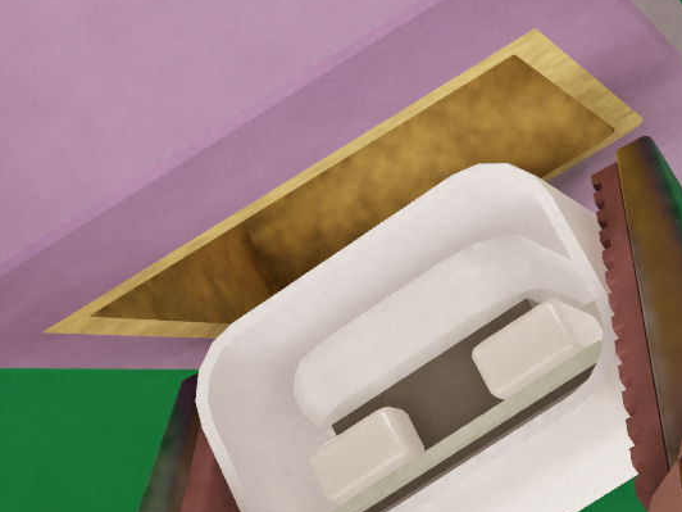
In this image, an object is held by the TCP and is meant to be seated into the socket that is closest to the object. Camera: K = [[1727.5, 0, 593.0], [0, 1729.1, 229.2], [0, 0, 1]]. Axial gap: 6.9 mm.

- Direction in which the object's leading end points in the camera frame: [-0.47, -0.82, 0.33]

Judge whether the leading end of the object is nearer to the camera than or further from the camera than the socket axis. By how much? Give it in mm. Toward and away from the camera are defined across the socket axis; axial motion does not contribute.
12 mm further

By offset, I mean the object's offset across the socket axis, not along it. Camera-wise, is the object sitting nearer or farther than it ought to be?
farther

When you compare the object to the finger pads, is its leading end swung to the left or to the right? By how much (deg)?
5.4 deg left
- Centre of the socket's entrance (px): [385, 212]
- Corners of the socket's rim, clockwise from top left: [88, 316], [513, 54], [622, 129], [290, 329]
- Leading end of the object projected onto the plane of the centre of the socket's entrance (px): [403, 232]

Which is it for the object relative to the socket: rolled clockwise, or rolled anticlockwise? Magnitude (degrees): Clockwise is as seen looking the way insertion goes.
2.4 deg anticlockwise

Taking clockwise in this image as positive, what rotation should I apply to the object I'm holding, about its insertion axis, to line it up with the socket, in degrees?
+2.4°

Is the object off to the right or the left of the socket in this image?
The right

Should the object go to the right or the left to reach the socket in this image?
The left

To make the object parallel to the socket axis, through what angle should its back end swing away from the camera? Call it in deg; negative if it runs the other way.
8.8

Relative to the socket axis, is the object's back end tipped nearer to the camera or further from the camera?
Nearer
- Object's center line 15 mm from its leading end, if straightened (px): [492, 399]
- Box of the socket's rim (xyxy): [88, 54, 622, 329]
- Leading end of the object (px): [430, 284]
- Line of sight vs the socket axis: 76.0 deg

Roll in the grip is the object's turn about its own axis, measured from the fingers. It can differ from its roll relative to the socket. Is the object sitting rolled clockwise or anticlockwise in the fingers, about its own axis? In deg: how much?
1.2 deg anticlockwise
